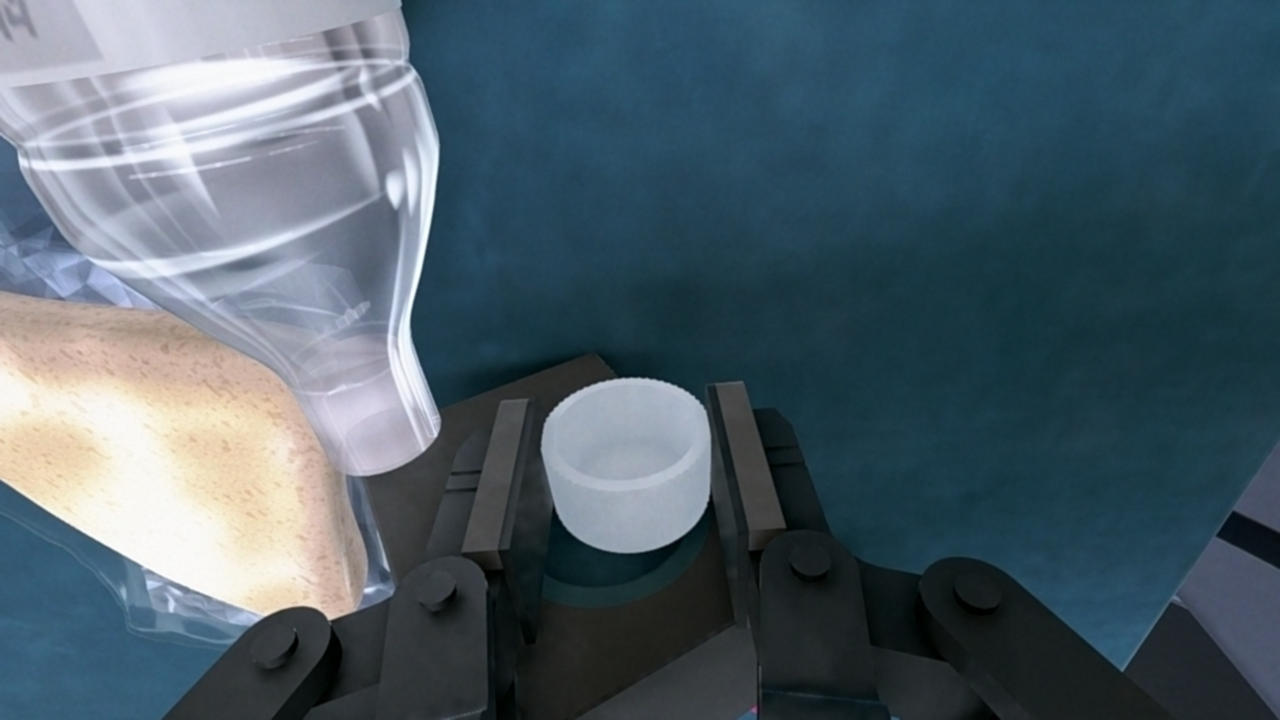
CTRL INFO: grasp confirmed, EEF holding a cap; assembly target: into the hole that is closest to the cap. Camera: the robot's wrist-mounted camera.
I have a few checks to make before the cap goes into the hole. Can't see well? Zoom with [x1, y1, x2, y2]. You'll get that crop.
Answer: [470, 330, 860, 720]
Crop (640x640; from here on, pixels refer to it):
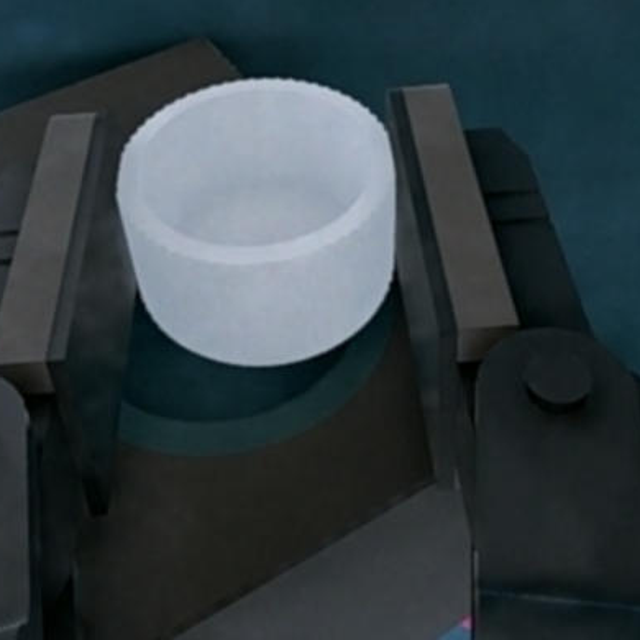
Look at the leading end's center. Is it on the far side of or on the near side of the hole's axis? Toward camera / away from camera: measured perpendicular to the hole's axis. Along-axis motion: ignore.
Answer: far side
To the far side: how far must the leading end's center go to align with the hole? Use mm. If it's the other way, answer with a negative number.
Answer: -2
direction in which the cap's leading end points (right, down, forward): [0.07, 0.82, 0.57]
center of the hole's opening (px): (219,303)
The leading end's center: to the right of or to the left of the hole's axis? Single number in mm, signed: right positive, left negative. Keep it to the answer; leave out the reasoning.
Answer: 6
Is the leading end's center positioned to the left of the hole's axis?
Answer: no
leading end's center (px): (266,270)
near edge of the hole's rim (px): (232,420)
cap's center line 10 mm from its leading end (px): (260,210)
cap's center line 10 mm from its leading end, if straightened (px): (259,209)
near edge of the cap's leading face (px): (283,371)
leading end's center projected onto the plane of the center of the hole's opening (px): (268,283)
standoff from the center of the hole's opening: 2 mm
